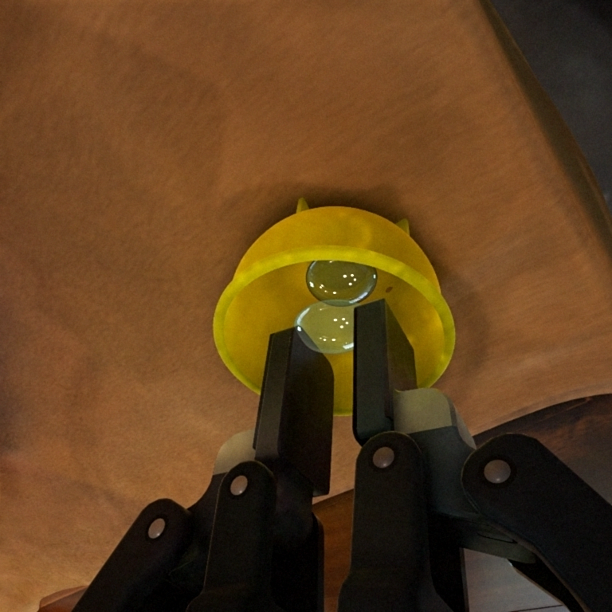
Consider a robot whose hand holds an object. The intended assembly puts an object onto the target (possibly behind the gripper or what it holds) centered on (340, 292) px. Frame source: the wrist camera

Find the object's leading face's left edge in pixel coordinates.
(294, 318)
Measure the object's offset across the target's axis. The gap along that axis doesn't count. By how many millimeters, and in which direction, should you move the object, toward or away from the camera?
4.3 mm away from the camera
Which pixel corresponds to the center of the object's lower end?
(334, 317)
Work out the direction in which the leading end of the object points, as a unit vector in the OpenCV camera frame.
[-0.01, -0.82, 0.58]
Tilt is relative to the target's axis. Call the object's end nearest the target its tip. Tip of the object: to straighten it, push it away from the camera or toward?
Away
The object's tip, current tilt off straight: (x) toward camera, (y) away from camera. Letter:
x
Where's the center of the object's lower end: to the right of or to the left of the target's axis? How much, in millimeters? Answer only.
Left, 1.2 mm
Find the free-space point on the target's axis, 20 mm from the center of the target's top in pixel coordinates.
(337, 345)
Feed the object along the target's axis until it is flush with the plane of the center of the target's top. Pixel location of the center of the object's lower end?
(336, 280)
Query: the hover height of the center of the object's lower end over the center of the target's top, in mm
14.5 mm
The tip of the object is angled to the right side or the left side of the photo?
It is angled to the left side.
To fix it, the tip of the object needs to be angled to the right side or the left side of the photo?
It needs to be angled to the right side.
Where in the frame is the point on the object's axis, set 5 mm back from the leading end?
(334, 334)
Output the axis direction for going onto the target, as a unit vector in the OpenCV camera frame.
[0.09, -0.69, 0.72]
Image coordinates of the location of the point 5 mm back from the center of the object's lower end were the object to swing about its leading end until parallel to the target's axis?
(333, 331)
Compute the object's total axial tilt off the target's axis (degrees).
12 deg
